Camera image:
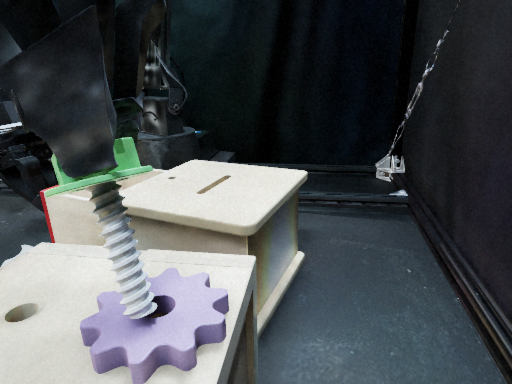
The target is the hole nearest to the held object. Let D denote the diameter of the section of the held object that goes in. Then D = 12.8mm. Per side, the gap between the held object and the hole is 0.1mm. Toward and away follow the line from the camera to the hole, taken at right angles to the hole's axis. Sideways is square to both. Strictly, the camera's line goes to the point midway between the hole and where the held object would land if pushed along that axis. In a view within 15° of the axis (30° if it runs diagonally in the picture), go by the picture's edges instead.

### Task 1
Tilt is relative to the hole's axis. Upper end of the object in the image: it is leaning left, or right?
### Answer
left
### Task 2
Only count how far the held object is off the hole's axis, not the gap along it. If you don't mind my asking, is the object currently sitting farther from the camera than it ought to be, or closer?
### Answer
closer
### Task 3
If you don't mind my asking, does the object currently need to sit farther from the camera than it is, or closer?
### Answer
farther
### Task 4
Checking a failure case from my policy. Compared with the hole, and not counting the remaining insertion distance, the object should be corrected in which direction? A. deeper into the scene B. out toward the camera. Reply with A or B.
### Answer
A
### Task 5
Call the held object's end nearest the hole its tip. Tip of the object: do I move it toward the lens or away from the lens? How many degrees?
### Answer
Away from the lens, 18°
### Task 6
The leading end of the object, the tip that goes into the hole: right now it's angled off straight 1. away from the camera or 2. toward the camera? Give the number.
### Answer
2
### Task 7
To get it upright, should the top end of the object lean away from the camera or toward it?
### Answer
toward
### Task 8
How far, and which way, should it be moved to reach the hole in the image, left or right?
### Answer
5 mm right
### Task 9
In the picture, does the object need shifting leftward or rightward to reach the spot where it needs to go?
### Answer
It needs shifting rightward.
